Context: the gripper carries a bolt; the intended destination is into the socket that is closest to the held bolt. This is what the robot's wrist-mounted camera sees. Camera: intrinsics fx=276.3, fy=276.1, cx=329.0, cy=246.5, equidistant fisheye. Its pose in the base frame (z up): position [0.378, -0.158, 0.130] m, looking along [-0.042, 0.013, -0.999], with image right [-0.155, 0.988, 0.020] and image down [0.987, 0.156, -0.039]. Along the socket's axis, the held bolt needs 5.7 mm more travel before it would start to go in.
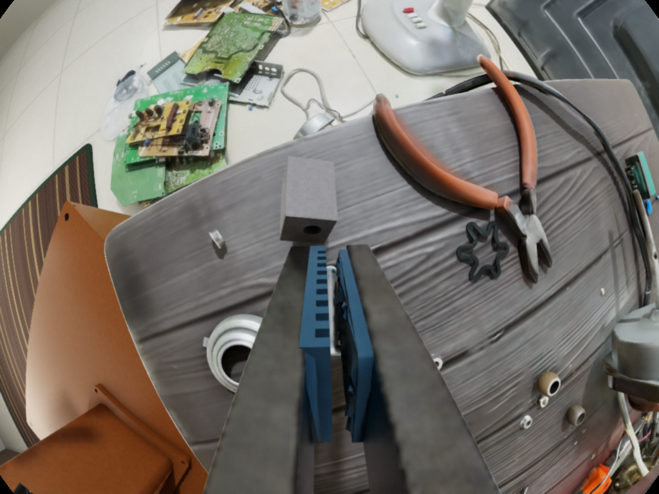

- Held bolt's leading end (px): x=329, y=267
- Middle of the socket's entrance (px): x=312, y=230
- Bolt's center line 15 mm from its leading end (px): x=331, y=316
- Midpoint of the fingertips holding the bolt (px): x=330, y=286
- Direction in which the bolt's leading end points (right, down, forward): [-0.03, -0.91, 0.42]
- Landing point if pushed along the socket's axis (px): x=328, y=250
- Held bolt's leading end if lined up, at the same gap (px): x=312, y=249
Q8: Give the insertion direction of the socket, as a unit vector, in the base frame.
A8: [-0.91, -0.18, -0.38]
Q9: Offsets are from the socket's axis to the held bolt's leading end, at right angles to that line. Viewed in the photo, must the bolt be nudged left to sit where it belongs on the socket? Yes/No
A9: Yes
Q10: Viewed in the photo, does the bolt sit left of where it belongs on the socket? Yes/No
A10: No
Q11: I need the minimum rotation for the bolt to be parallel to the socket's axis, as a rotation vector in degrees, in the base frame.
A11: [0, 0, 1]
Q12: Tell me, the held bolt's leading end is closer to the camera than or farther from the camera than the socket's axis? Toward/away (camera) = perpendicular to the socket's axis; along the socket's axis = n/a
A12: Farther
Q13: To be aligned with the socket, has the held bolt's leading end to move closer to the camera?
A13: Yes
